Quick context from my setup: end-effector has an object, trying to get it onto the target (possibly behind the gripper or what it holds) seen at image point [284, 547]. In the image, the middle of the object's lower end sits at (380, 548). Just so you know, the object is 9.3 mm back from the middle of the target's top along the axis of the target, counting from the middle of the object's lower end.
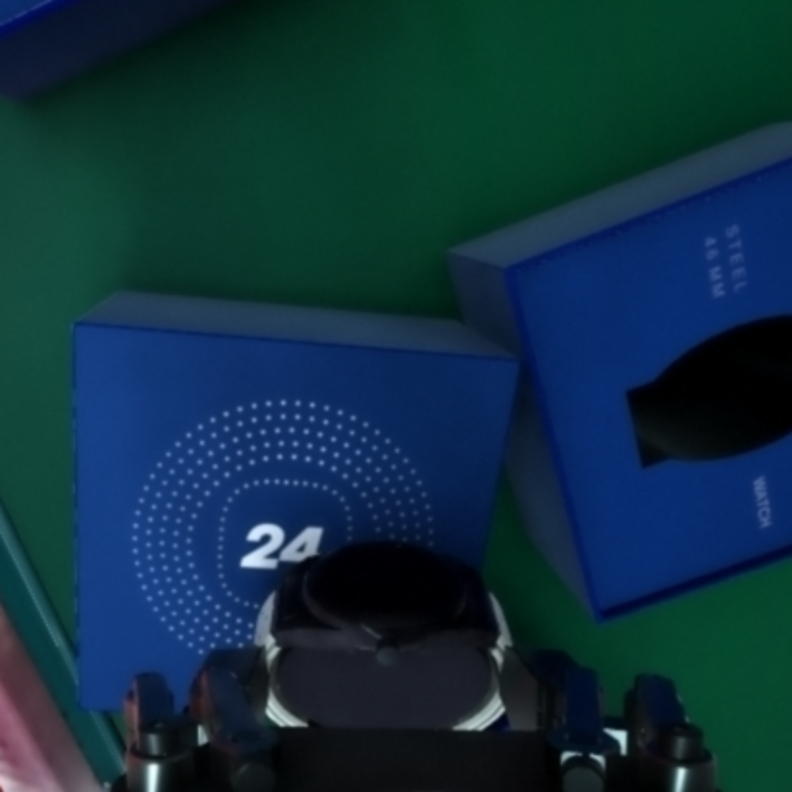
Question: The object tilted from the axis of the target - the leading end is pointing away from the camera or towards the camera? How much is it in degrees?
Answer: Towards, 6°

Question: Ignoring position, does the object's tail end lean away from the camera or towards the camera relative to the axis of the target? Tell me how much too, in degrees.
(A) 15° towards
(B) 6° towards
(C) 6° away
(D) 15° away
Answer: C

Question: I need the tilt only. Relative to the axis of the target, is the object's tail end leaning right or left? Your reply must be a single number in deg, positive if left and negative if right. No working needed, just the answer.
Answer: 7

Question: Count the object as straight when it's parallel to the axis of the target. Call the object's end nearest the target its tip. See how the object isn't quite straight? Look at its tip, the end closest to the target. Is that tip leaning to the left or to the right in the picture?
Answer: Right

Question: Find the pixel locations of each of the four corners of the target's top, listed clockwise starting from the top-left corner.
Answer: (70, 320), (524, 358), (453, 725), (77, 711)

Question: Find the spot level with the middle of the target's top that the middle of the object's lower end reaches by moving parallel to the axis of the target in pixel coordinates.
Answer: (375, 536)

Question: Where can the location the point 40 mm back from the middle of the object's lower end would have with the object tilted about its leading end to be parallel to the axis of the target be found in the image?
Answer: (404, 616)

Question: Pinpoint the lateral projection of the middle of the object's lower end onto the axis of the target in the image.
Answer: (286, 560)
